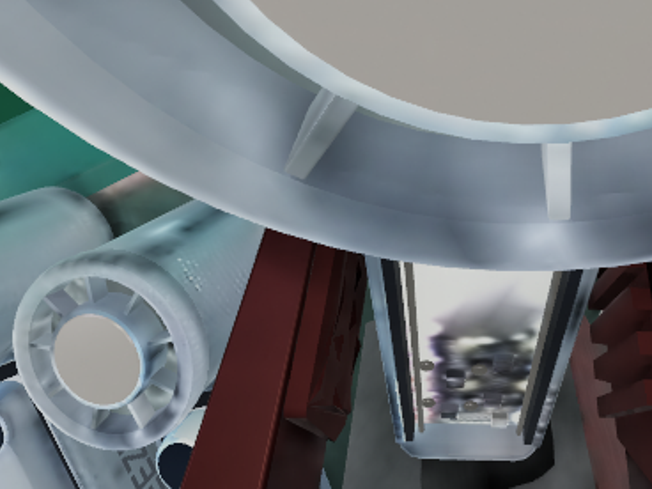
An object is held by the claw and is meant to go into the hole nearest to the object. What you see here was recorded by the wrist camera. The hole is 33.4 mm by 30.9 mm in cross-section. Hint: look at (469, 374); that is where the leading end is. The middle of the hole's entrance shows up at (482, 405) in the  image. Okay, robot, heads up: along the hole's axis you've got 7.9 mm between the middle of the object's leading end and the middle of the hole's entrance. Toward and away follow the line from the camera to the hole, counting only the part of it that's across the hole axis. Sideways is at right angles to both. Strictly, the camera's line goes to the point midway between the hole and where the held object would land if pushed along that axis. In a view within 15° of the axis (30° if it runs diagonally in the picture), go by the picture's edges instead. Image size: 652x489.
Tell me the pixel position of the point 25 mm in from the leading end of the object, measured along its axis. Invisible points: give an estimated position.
(473, 320)
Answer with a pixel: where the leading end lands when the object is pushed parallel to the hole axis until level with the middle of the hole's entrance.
(484, 390)
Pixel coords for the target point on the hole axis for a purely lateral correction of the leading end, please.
(467, 389)
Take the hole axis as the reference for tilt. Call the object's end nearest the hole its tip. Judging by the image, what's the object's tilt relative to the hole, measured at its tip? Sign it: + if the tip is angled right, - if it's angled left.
-16°
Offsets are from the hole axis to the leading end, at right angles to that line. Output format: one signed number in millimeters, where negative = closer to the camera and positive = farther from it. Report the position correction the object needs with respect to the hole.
-2.1
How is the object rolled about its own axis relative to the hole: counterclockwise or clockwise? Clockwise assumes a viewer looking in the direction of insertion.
clockwise
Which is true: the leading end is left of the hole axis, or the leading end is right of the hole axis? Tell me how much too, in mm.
2.4 mm right
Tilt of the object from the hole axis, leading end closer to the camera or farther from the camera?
farther
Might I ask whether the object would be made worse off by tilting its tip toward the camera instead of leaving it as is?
No
